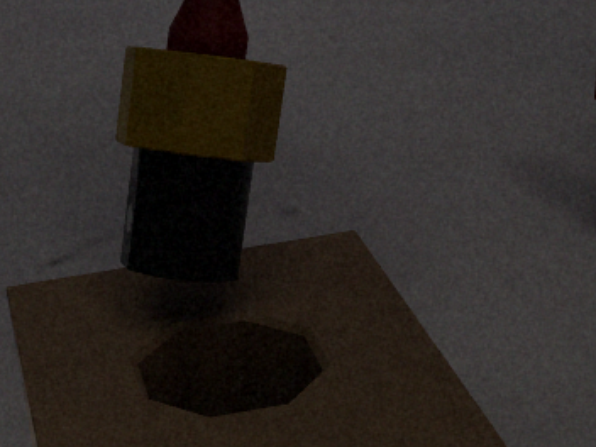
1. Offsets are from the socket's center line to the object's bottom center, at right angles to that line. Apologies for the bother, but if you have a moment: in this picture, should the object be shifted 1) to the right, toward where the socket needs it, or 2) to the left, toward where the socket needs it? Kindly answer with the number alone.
1
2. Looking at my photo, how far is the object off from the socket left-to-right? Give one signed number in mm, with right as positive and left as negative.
-6.1 mm
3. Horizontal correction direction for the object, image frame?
right
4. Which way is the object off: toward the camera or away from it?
Away from the camera, 14.9 mm.
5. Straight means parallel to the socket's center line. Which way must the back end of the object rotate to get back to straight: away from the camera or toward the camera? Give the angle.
Toward the camera, 19.5°
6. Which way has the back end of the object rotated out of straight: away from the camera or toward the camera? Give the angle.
Away from the camera, 19.5°
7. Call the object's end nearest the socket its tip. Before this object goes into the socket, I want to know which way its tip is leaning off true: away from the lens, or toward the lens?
Toward the lens
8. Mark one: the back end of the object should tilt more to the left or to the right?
left
